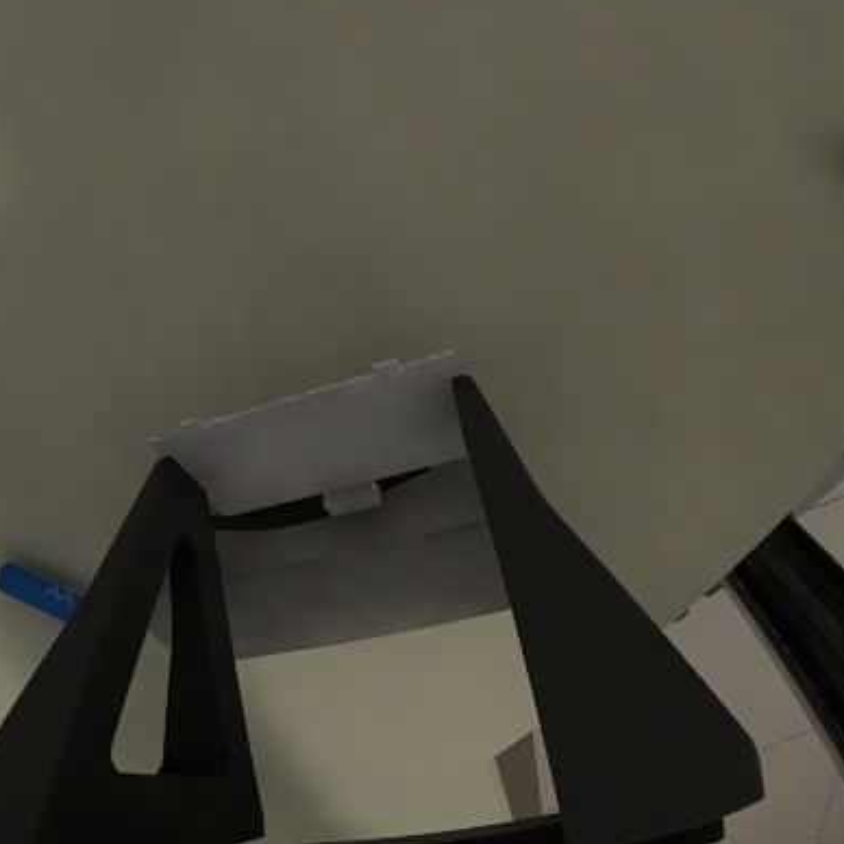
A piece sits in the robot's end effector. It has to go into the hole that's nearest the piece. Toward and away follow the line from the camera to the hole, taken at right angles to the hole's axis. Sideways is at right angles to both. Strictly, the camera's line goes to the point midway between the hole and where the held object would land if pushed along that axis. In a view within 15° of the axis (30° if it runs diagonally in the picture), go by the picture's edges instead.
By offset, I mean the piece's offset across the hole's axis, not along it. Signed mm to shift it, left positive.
12.0 mm
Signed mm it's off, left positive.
-12.0 mm
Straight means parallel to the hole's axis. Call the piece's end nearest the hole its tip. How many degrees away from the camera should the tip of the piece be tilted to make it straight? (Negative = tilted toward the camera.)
-10°
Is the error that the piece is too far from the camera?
No
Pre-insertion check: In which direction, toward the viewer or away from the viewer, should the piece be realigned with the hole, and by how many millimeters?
Away from the viewer, 12.3 mm
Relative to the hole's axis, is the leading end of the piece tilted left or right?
right
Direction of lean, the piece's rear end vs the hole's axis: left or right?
left
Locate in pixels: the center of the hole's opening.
(297, 506)
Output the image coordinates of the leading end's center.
(356, 501)
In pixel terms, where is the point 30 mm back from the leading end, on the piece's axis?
(302, 423)
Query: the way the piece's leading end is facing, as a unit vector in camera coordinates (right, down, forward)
[0.34, 0.55, 0.76]
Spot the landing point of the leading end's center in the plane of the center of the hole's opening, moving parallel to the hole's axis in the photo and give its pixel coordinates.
(362, 513)
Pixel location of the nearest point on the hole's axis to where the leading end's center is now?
(290, 494)
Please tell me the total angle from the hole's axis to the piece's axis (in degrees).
11 degrees
